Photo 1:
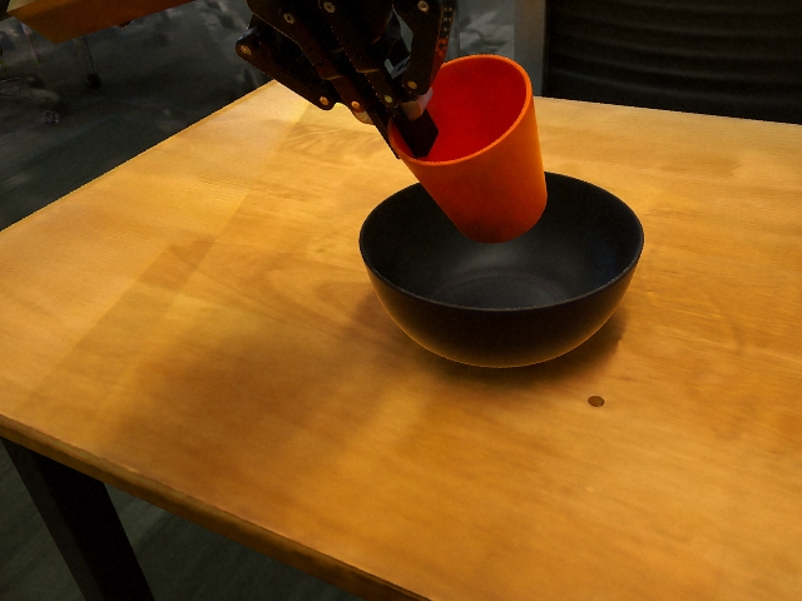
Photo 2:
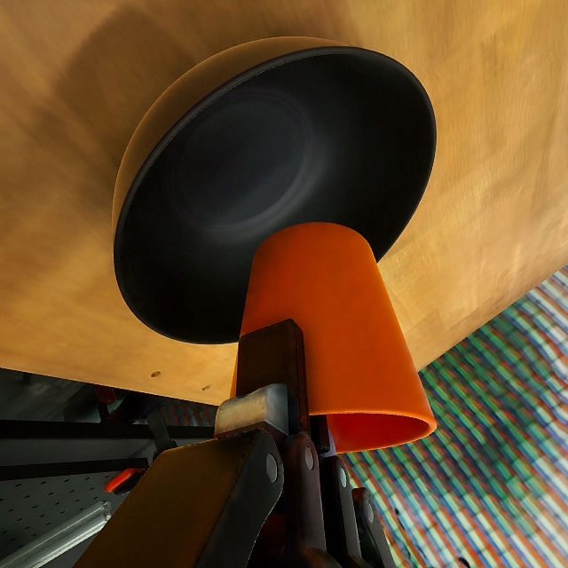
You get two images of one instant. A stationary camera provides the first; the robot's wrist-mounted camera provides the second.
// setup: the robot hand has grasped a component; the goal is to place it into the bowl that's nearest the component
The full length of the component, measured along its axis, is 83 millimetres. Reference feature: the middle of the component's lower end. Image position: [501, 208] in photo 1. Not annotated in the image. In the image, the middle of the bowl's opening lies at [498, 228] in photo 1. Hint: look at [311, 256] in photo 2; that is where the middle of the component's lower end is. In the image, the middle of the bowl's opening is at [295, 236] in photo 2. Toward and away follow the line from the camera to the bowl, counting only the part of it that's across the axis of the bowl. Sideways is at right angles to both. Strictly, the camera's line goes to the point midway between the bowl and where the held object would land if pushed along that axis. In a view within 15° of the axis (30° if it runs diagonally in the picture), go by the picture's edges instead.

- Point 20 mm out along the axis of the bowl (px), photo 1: [498, 199]
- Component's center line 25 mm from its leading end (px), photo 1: [489, 181]
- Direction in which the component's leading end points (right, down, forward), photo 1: [0.38, 0.53, 0.76]
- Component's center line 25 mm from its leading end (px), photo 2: [315, 301]
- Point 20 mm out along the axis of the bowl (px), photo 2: [316, 262]
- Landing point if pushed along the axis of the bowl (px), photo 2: [297, 238]
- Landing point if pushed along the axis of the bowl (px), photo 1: [501, 229]

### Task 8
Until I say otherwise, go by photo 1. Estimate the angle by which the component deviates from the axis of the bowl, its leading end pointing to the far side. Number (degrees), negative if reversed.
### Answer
+22

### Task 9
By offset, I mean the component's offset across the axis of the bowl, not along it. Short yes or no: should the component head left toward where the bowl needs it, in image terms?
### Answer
Yes

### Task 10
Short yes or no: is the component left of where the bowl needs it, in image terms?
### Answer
No

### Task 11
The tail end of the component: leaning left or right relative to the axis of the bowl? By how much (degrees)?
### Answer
16° left

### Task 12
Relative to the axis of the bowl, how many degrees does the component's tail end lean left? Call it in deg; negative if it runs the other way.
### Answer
+16

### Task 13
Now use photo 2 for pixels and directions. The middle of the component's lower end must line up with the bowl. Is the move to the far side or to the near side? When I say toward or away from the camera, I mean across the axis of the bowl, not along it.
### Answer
Near side
